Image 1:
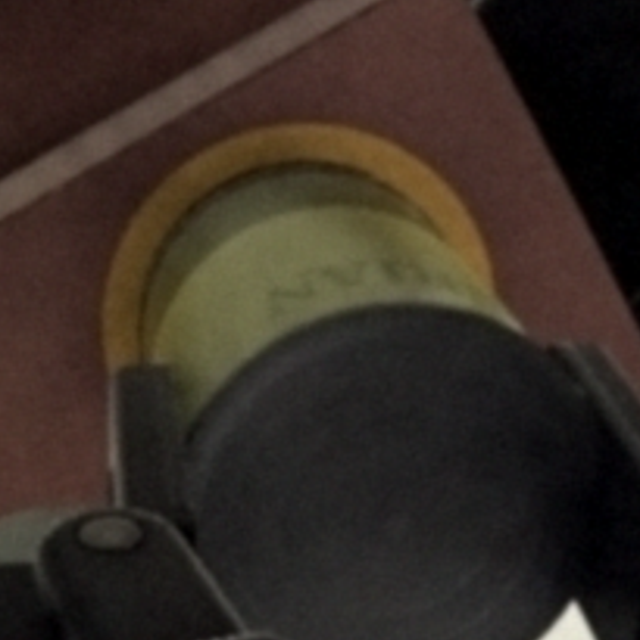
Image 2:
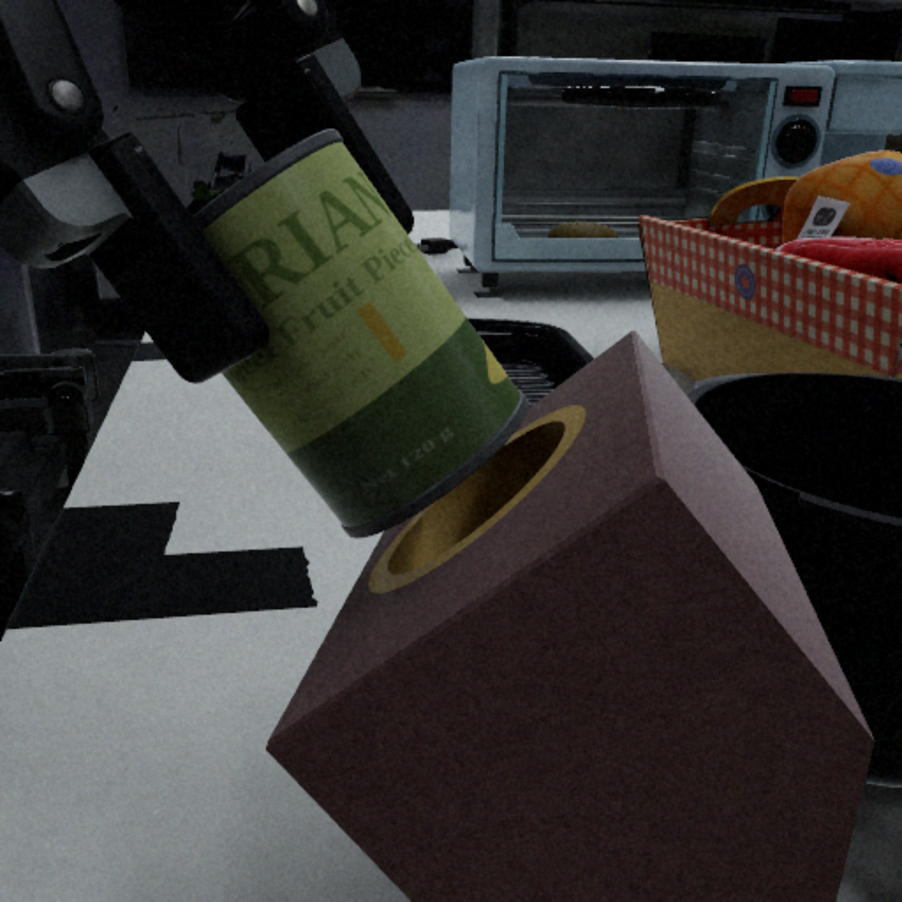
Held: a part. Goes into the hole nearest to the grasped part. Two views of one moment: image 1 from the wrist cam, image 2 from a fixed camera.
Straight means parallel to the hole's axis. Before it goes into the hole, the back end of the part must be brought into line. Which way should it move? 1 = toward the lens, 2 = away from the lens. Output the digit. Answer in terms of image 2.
2
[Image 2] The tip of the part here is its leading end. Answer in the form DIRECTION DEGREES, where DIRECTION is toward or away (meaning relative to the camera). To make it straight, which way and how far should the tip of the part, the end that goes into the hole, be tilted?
toward 4
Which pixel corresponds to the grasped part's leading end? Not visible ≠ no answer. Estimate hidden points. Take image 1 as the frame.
[304, 326]
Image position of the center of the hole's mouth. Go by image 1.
[302, 321]
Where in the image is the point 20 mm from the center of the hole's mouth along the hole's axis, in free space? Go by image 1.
[325, 356]
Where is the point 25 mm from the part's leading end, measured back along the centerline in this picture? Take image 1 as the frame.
[334, 392]
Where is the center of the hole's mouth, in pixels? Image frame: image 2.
[474, 495]
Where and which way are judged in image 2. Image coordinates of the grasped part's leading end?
[437, 465]
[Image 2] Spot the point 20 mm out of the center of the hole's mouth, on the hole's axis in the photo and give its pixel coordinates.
[408, 418]
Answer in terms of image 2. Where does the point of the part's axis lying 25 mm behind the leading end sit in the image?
[359, 363]
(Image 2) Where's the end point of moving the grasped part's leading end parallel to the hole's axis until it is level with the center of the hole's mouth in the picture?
[467, 501]
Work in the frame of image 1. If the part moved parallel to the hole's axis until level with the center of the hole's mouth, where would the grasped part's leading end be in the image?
[294, 311]
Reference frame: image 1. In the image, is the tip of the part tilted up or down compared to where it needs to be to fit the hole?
up
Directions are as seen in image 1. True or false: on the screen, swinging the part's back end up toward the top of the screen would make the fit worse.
False
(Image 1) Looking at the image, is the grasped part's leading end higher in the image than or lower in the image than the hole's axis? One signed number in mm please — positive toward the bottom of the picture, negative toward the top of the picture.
-1.4
